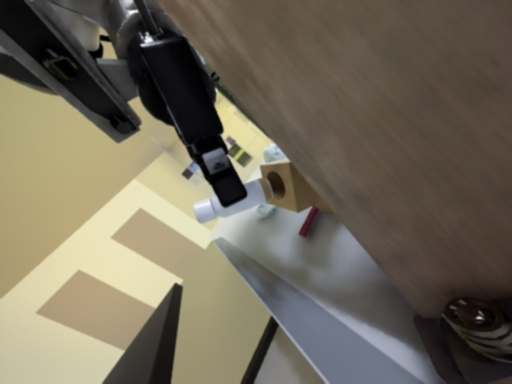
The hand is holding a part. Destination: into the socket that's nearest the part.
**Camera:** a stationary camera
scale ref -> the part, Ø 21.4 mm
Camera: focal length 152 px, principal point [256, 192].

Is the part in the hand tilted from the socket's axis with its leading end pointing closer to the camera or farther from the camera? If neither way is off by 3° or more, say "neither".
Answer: closer
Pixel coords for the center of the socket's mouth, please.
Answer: [275, 185]
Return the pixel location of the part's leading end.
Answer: [268, 188]
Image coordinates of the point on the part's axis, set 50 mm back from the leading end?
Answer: [213, 208]
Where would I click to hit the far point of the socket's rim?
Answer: [267, 188]
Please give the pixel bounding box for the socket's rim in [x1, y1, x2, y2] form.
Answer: [266, 171, 285, 200]
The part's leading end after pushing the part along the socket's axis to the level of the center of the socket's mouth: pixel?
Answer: [275, 186]
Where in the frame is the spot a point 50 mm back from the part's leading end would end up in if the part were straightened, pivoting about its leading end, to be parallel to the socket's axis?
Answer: [213, 207]
